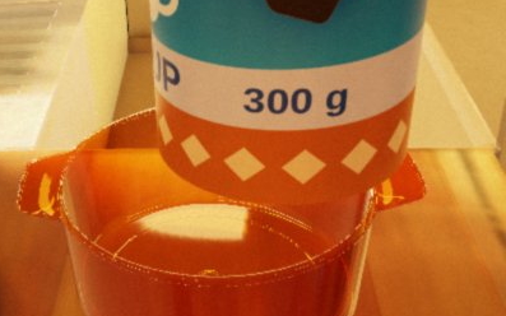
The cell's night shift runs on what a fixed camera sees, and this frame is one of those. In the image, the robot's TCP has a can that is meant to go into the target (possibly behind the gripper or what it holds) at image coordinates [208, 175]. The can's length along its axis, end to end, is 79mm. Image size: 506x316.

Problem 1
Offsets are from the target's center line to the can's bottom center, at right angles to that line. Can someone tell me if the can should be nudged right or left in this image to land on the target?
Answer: It should be nudged left.

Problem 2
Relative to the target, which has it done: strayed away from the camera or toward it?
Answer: away
